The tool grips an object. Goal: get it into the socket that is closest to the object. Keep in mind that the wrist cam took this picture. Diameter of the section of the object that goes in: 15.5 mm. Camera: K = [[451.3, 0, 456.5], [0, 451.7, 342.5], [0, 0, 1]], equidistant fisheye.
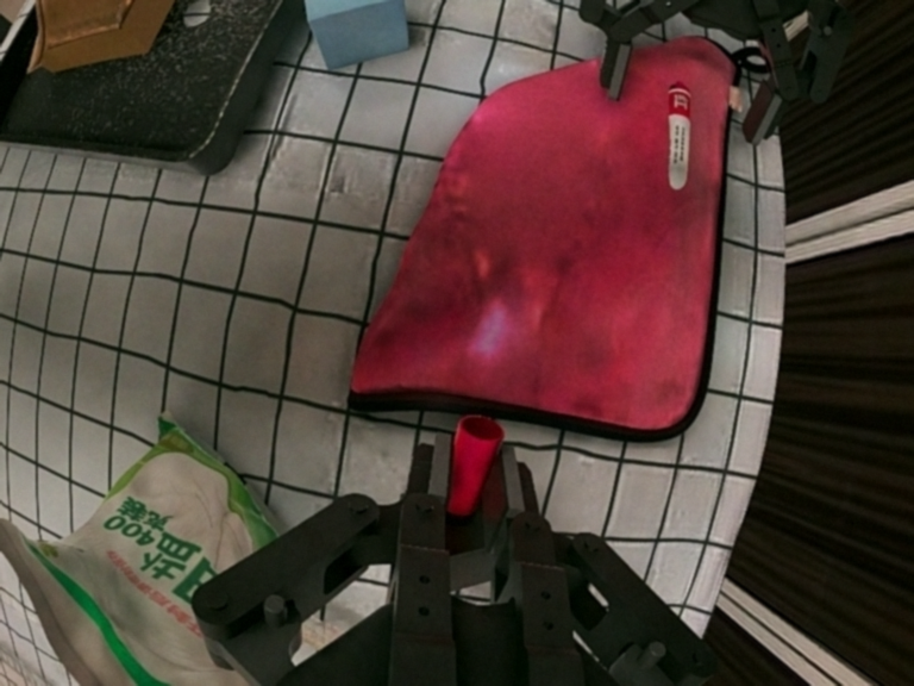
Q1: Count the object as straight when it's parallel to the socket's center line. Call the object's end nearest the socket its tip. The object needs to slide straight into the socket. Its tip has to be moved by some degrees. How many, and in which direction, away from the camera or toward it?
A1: 5 degrees, away from the camera.
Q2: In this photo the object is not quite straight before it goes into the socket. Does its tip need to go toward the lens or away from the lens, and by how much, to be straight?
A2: Away from the lens, 5°
